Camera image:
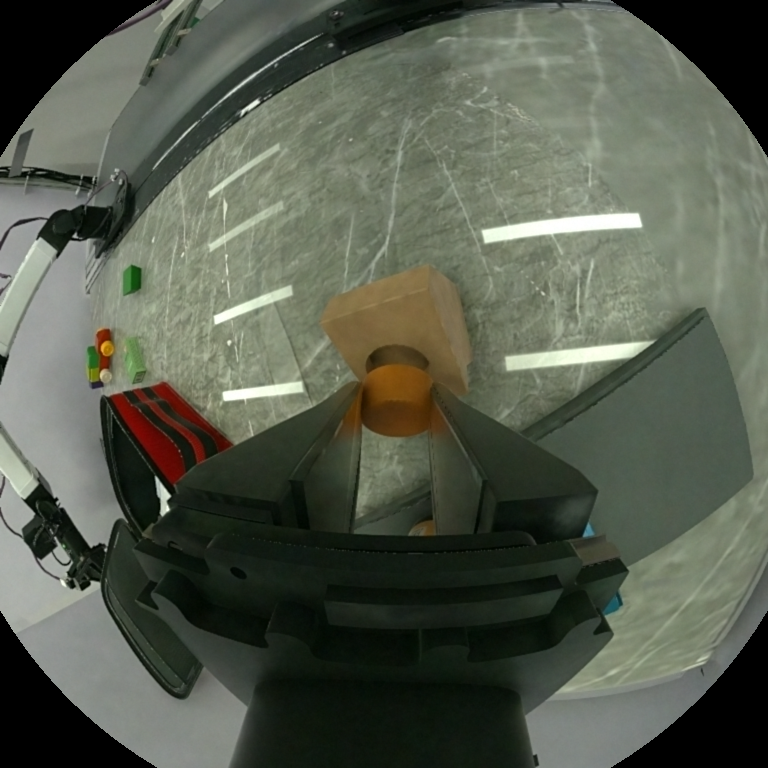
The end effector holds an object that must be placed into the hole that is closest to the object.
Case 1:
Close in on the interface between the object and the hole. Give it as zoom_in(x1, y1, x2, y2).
zoom_in(330, 280, 470, 420)
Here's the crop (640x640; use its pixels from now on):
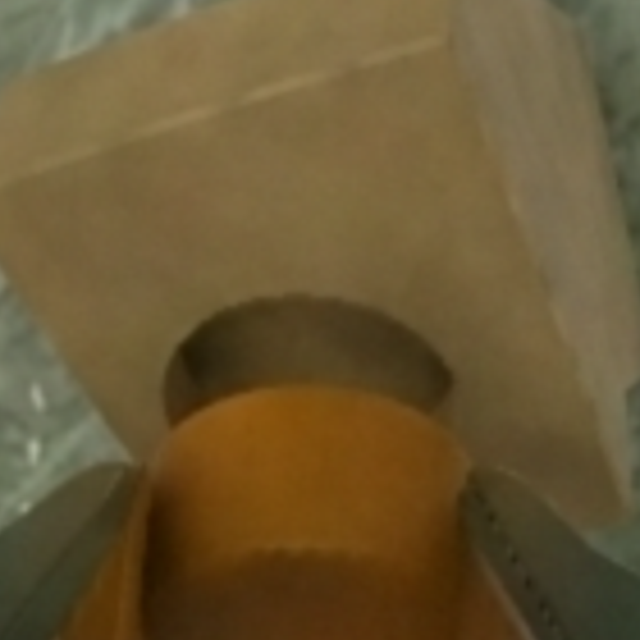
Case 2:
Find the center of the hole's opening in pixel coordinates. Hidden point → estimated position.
[310, 410]
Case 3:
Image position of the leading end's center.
[312, 492]
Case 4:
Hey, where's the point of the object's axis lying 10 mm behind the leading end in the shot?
[309, 590]
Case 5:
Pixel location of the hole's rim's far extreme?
[297, 508]
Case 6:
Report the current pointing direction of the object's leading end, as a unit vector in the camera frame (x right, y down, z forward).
[0.05, -0.80, 0.60]
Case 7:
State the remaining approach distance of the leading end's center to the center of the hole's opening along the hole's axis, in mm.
16.2 mm
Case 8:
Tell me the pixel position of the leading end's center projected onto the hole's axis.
[292, 536]
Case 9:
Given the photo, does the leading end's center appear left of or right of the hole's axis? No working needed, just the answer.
Right
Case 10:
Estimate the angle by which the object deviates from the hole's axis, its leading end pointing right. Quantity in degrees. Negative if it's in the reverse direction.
-4.9
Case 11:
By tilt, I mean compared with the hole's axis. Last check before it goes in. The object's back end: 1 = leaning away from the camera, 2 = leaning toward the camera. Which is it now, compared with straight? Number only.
1
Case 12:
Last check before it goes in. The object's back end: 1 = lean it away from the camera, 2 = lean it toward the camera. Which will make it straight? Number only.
2
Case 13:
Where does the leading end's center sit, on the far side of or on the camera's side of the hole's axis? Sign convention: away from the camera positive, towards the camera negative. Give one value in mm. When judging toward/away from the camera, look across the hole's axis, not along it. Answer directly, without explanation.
-6.1
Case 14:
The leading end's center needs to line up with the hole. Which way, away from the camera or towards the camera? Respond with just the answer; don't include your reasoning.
Away
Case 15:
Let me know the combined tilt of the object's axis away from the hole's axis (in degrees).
7.1 deg
